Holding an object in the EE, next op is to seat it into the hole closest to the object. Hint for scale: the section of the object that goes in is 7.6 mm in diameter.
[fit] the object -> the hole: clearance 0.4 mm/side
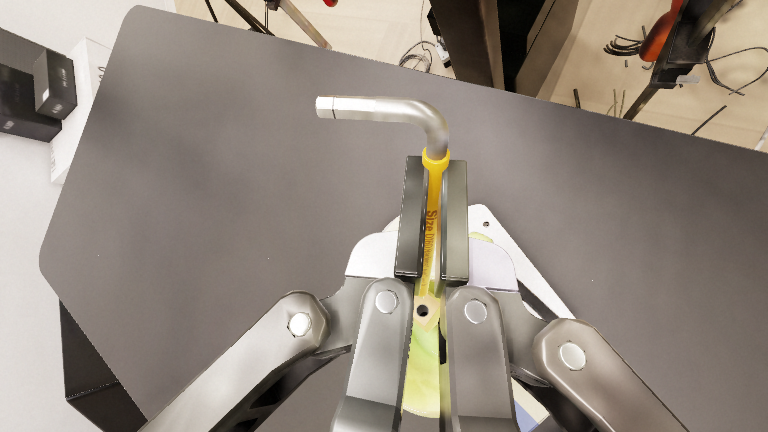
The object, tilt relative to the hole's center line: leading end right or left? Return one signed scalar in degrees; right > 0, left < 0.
-6
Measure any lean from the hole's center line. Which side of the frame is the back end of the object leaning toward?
Right
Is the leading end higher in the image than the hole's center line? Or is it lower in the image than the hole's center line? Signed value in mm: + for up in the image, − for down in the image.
+5.0
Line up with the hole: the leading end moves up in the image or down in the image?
Down
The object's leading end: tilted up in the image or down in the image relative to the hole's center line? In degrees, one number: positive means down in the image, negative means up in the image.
+1
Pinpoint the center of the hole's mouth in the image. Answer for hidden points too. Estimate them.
x=422, y=310
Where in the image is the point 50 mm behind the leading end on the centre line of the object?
x=423, y=269
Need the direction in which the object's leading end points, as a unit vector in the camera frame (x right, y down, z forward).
[0.08, 0.51, 0.86]
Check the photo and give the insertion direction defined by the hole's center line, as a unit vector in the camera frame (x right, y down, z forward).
[0.19, 0.49, 0.85]
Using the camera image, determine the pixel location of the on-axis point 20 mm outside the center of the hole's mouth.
x=420, y=303
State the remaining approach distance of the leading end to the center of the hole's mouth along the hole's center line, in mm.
Hard to tell when looking along the axis: about 10 to 34 mm. A look from the side would settle it.
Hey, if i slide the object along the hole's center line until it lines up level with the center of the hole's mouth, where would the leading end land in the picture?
x=423, y=303
